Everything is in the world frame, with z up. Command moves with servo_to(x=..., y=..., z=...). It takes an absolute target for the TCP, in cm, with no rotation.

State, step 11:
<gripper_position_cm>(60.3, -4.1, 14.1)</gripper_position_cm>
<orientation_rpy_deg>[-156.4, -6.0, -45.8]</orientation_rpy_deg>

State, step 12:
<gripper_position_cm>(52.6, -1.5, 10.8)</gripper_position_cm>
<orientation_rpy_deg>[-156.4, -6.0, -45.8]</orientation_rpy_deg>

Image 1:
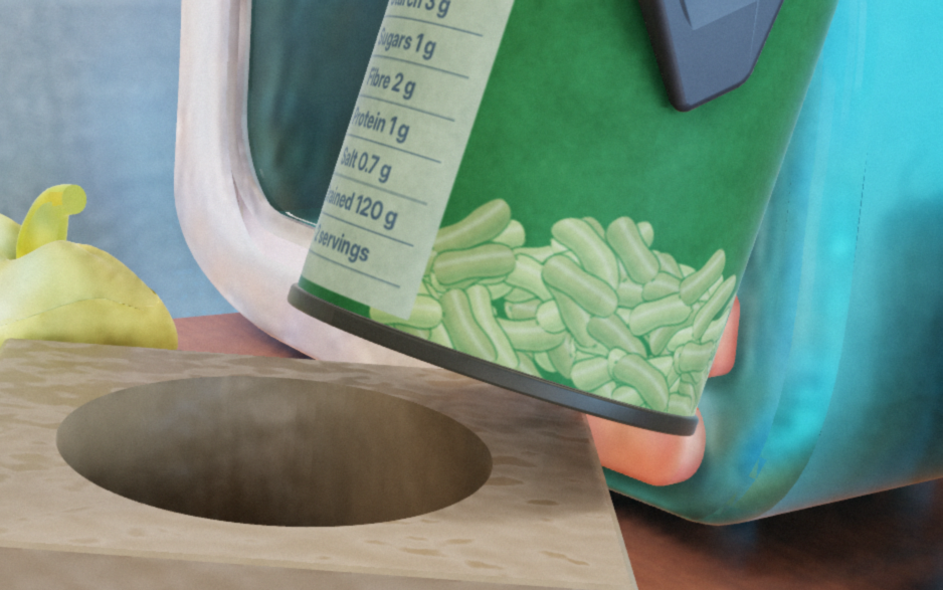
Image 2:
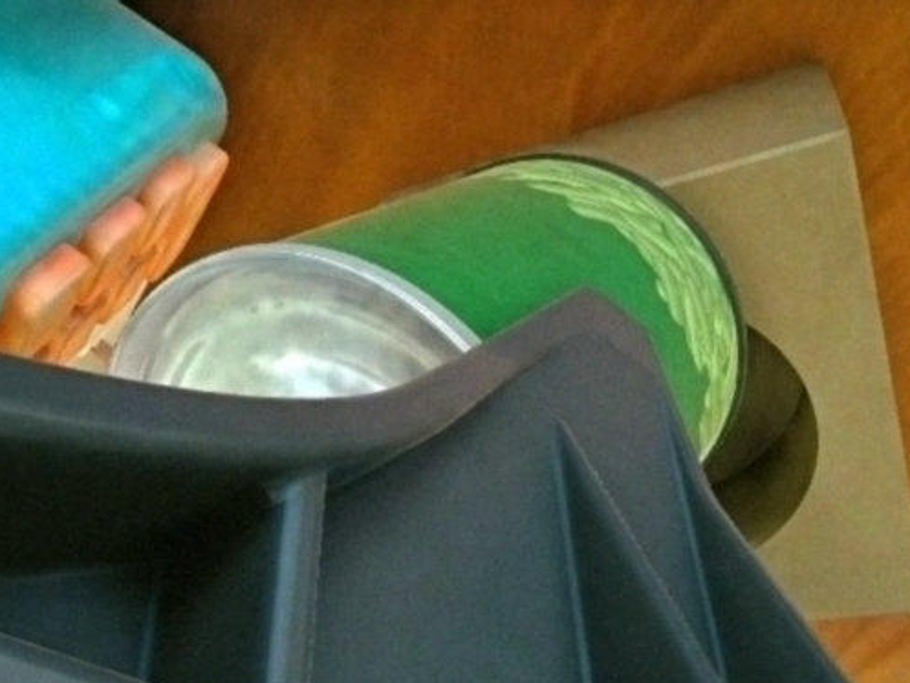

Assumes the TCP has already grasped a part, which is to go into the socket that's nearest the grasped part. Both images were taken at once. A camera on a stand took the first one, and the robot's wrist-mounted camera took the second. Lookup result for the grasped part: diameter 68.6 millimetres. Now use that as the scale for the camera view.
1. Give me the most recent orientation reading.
[-156.4, -6.0, -45.8]

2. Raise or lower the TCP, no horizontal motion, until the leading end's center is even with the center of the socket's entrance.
servo_to(x=52.6, y=-1.5, z=9.4)

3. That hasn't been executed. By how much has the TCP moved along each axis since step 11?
(-7.7, 2.6, -3.3)
